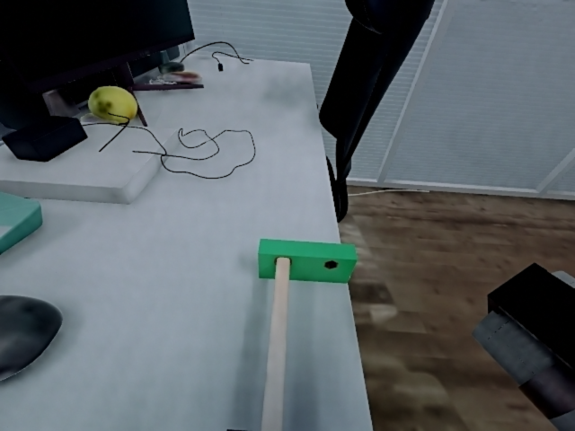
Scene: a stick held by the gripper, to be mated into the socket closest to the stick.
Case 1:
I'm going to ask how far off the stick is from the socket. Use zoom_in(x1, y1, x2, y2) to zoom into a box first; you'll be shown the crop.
zoom_in(240, 220, 340, 320)
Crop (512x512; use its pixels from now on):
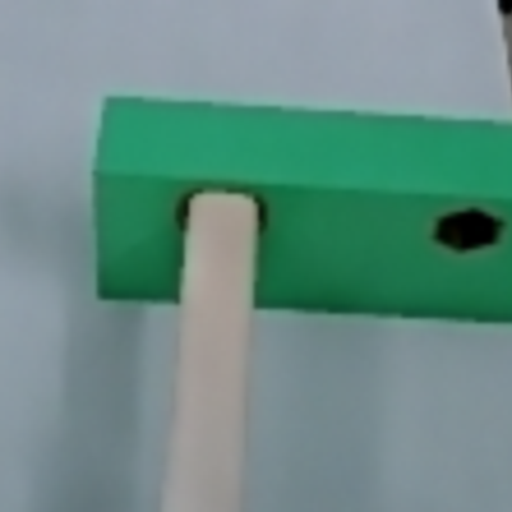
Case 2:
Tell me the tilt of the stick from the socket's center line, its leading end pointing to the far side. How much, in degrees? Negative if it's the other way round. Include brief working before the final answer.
If it were straight, the stick would be seen about 54° from end-on
It's seen about 54° from end-on
Its tail end leans 54 - 54 = 0°
Final answer: 0
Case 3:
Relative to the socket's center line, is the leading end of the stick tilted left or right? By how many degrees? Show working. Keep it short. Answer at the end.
Leading end at x=223, y=211
50 mm back along its center line: x=205, y=461
If it were straight, that would be at x=210, y=460
The difference has a component of 4.1 px left
At about 6.07 px/mm, that's 4.1 / 6.07 = 0.7 mm
Its tail end leans asin(0.7 / 50) = 1° that way, so its leading end points right
Final answer: 1° right
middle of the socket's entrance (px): x=221, y=215
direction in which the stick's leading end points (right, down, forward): [0.04, -0.68, 0.73]
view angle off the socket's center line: 54°
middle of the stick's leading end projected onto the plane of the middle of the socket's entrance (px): x=223, y=207
